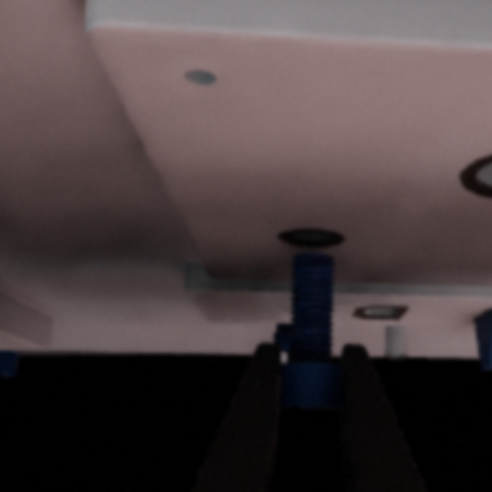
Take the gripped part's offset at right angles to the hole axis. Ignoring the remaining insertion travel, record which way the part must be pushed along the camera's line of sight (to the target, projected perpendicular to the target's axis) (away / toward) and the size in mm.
Away, 3.1 mm
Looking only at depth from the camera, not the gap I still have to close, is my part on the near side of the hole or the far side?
It's on the near side.
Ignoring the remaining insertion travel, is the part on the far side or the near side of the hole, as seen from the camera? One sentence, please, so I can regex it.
It is on the near side.
